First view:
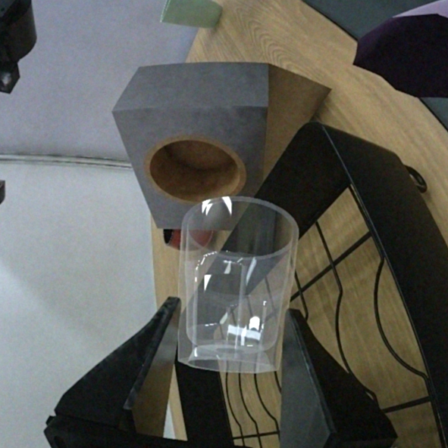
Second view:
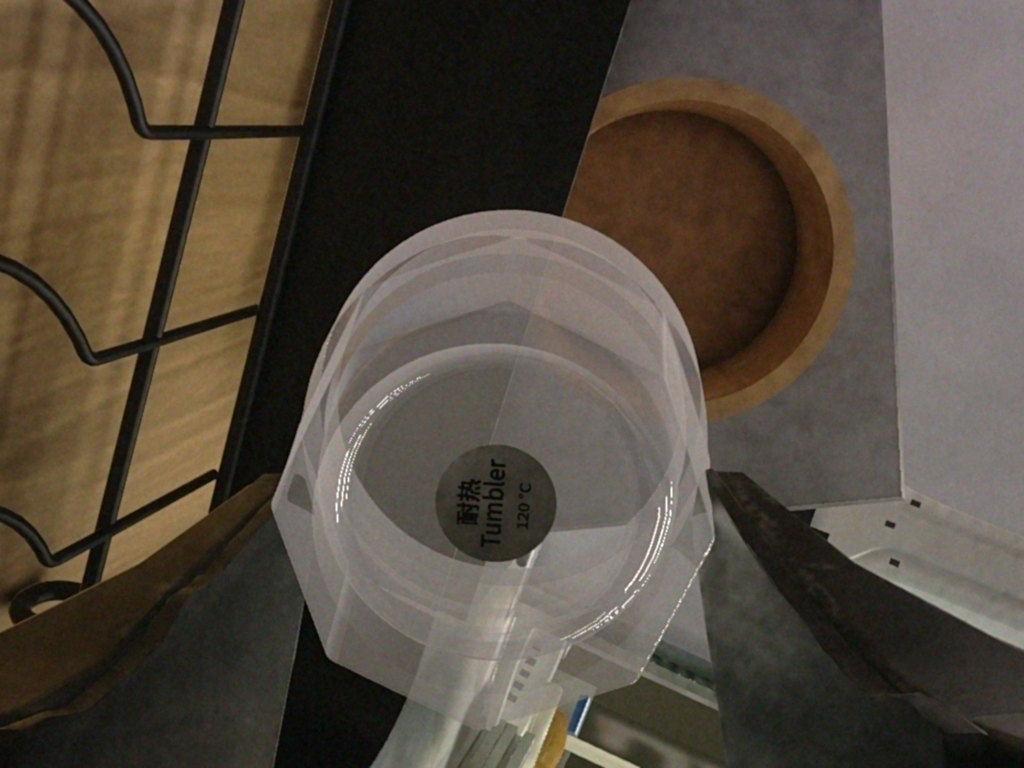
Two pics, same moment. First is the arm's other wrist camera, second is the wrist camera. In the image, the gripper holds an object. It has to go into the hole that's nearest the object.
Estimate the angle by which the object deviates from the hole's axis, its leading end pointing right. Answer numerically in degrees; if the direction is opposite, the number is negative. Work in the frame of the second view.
-1
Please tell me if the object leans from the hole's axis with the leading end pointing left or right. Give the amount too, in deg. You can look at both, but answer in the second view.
1° left
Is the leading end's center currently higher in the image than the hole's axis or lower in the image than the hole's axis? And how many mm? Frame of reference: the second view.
21.1 mm lower
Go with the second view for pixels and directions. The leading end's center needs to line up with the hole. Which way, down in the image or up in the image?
Up
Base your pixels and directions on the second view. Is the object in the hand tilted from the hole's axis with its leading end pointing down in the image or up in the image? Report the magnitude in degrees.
1° down
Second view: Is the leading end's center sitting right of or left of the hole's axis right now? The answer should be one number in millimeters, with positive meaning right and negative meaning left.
-34.9
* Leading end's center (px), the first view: [240, 232]
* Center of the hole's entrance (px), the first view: [194, 174]
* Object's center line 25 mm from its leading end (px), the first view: [236, 273]
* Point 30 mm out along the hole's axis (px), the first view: [187, 207]
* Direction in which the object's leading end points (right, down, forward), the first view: [0.06, -0.91, 0.41]
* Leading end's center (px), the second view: [509, 402]
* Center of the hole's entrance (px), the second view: [680, 255]
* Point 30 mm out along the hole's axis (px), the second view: [698, 265]
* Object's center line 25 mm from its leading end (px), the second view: [505, 432]
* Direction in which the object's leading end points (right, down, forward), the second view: [0.02, -0.16, 0.99]
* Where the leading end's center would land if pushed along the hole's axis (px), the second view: [518, 351]
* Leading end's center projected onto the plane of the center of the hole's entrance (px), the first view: [245, 157]
